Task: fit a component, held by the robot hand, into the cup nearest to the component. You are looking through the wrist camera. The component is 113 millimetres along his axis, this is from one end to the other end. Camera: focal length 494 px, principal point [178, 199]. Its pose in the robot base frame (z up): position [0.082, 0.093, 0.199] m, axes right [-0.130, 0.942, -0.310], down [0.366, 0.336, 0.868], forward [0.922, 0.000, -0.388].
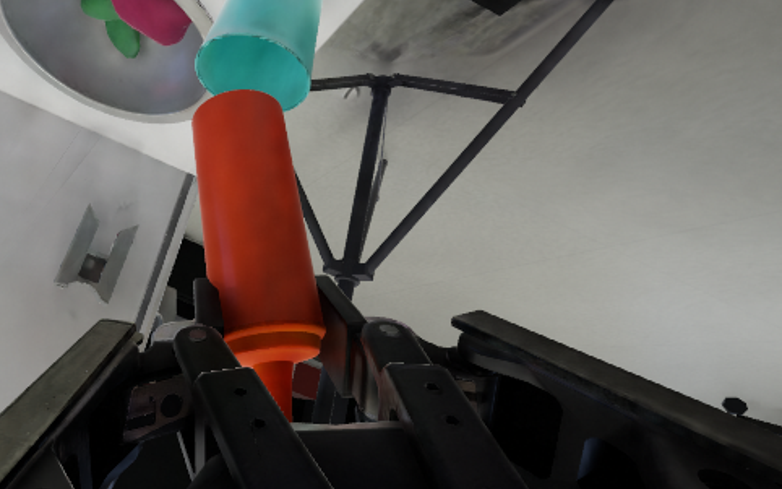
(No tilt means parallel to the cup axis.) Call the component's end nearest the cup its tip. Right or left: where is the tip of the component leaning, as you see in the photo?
left

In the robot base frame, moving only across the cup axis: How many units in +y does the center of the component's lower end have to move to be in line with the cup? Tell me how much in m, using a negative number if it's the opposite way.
0.0005

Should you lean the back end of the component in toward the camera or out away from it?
away

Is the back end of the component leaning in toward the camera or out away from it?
toward

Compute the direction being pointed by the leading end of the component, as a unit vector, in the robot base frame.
[0.13, -0.35, -0.93]

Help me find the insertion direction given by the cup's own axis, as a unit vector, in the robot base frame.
[0.00, 0.00, -1.00]

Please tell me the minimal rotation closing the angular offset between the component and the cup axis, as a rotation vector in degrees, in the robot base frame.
[20, 8, 0]

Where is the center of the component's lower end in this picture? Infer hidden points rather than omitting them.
[236, 118]

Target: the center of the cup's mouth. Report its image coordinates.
[250, 77]

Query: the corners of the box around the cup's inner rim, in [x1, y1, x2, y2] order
[197, 35, 307, 112]

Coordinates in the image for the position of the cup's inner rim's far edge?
[240, 109]

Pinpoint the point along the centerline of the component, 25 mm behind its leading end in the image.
[244, 172]

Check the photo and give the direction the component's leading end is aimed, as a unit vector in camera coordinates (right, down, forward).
[-0.06, -0.87, 0.48]

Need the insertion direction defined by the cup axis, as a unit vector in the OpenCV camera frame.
[0.31, -0.87, 0.39]

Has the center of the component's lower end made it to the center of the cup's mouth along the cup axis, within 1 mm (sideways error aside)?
No

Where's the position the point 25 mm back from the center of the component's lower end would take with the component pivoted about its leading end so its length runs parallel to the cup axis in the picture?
[218, 172]

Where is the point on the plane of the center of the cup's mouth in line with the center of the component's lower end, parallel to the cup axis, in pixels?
[250, 76]

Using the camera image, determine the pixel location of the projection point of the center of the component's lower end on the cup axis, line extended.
[237, 119]

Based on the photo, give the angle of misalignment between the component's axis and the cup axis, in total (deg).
22
